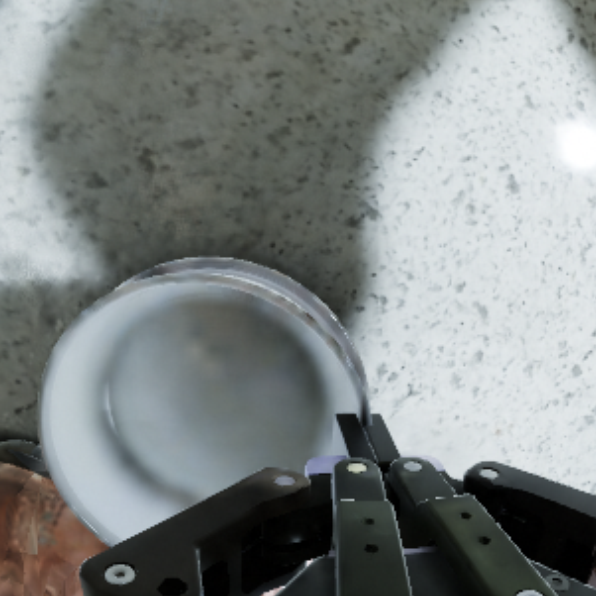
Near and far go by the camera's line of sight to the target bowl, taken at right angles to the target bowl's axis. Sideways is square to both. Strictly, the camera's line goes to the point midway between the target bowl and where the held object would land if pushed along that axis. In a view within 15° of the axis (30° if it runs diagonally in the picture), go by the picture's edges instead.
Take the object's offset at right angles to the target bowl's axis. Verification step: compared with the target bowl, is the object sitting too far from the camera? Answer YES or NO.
NO
